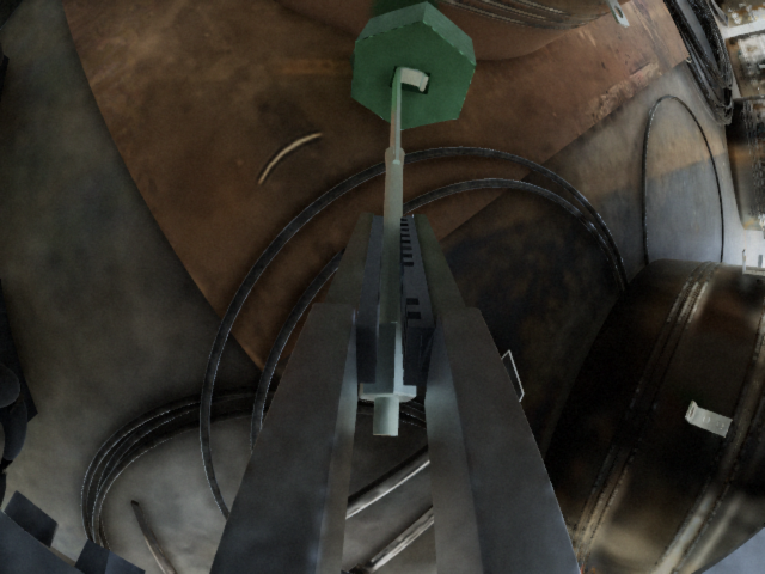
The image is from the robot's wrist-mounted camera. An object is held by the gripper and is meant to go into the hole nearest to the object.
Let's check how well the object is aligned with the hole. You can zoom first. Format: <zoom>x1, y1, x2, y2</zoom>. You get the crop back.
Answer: <zoom>340, 20, 460, 140</zoom>
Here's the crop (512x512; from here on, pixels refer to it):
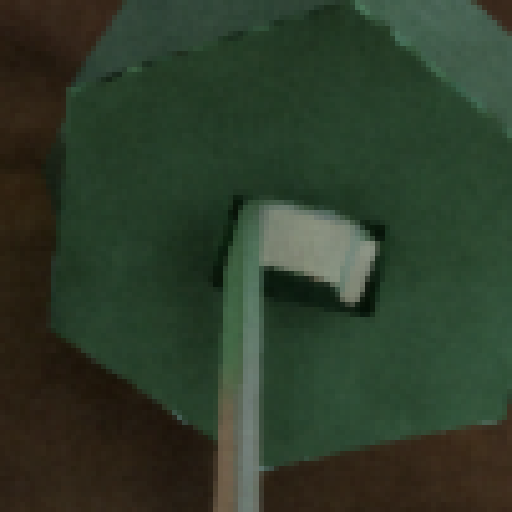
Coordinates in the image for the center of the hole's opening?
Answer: (300, 257)
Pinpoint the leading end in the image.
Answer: (299, 235)
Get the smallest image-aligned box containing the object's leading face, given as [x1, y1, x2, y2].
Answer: [237, 191, 362, 277]
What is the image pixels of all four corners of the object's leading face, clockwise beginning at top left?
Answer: (254, 191), (362, 216), (342, 277), (237, 254)
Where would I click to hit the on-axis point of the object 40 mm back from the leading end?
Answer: (307, 426)
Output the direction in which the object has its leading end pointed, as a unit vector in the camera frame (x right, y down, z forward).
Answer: [0.04, -0.88, 0.47]
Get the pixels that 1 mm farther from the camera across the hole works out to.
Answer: 7.4
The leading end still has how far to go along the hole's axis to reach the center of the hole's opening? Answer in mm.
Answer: 1.4 mm
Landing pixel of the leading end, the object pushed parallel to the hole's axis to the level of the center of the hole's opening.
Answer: (300, 230)
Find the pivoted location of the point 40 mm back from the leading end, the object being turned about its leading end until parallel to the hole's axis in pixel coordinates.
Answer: (260, 422)
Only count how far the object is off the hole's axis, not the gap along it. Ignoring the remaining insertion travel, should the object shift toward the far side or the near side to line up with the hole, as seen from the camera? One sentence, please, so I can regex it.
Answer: It should shift toward the far side.
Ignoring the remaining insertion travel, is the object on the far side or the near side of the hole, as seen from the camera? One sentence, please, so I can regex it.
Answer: It is on the near side.
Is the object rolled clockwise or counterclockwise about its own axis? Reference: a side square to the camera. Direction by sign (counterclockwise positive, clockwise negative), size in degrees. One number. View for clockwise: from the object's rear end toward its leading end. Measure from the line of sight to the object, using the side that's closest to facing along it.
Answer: -17
